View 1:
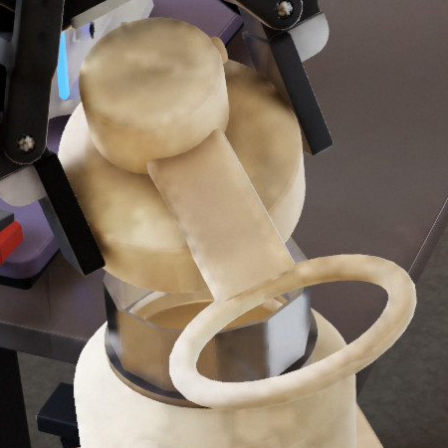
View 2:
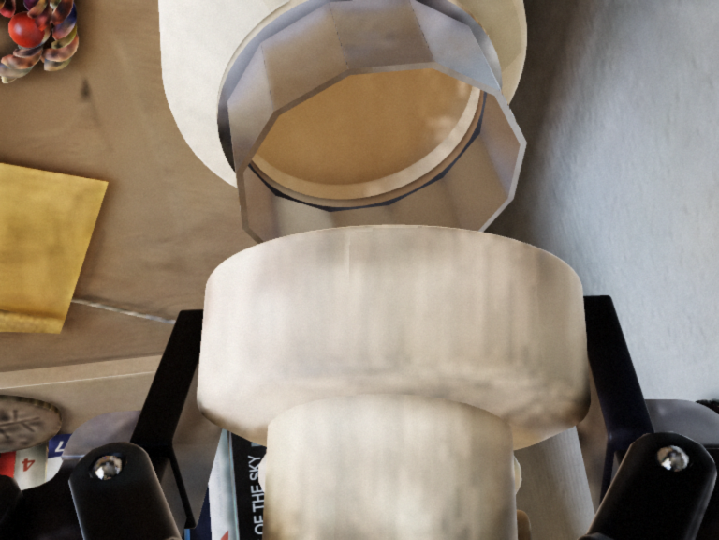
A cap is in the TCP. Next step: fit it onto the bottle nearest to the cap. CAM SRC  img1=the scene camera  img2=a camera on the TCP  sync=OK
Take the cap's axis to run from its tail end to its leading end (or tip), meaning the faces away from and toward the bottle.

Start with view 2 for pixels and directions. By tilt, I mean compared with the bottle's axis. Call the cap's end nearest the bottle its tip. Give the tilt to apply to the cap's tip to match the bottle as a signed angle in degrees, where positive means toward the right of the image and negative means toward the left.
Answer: -15°
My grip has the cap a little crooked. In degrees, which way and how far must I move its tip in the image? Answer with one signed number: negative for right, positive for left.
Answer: 15°
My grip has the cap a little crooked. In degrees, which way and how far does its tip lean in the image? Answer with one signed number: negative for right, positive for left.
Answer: -15°
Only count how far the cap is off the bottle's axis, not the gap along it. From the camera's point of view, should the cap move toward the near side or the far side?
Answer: Toward the far side.
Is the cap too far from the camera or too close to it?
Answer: Too close to the camera, by 0.9 mm.
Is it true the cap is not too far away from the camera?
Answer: Yes
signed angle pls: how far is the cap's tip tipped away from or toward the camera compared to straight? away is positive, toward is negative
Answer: -19°
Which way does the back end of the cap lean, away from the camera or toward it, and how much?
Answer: Away from the camera, 19 degrees.
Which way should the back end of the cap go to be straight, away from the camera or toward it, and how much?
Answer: Toward the camera, 19 degrees.
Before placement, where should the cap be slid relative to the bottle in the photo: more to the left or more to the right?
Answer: It should be slid more to the right.
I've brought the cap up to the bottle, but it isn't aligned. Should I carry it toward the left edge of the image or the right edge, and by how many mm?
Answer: The right edge, 4.2 mm
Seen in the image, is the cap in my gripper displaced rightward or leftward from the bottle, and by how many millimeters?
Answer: Leftward, 4.2 mm
